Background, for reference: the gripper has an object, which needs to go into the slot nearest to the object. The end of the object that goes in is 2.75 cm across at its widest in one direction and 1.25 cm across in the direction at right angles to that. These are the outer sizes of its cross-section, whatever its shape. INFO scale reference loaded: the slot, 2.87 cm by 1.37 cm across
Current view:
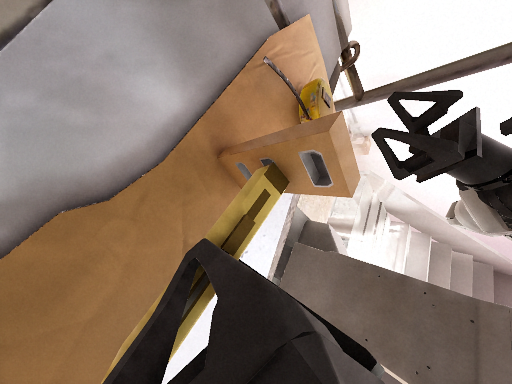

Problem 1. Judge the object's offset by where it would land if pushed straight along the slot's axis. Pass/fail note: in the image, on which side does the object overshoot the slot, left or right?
Right
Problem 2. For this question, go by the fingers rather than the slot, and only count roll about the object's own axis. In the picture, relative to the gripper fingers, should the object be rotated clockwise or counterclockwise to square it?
It should be rotated clockwise.
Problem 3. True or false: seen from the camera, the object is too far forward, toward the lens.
True
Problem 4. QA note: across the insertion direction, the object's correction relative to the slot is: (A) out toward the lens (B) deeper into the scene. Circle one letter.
B
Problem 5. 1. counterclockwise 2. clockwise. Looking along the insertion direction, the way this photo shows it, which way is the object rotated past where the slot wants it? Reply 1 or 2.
1
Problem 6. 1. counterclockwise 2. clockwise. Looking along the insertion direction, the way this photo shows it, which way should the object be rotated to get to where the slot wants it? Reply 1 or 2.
2
